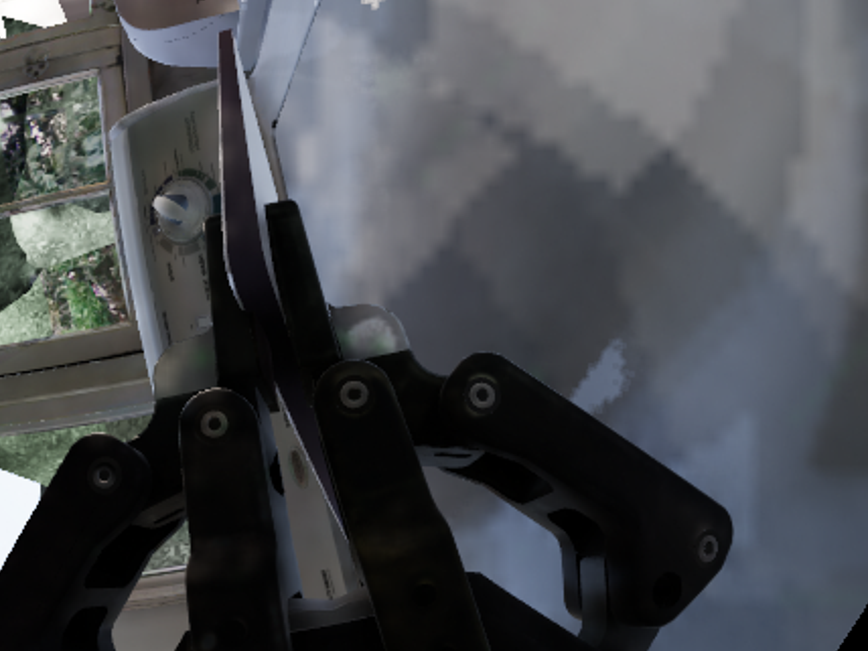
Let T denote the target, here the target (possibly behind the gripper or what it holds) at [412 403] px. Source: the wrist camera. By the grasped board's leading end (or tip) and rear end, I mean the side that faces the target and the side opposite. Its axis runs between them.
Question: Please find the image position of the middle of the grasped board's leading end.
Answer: x=315, y=355

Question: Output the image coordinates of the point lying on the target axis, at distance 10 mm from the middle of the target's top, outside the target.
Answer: x=393, y=409

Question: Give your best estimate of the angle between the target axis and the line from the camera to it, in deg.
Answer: 69

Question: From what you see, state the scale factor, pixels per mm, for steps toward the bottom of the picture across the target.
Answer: 2.1

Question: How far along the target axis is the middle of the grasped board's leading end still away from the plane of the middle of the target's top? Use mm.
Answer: 37.6 mm

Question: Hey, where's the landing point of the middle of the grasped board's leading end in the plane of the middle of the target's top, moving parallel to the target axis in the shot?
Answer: x=386, y=337

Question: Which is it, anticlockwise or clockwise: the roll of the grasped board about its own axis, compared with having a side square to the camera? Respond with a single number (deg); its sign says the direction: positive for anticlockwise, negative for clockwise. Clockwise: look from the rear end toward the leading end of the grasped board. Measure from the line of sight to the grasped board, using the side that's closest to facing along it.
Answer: 35

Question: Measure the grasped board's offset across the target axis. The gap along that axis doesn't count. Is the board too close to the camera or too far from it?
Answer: Too far

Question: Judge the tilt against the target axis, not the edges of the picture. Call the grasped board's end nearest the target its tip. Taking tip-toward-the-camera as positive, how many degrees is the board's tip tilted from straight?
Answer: 13 degrees

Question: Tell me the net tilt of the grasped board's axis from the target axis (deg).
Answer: 13
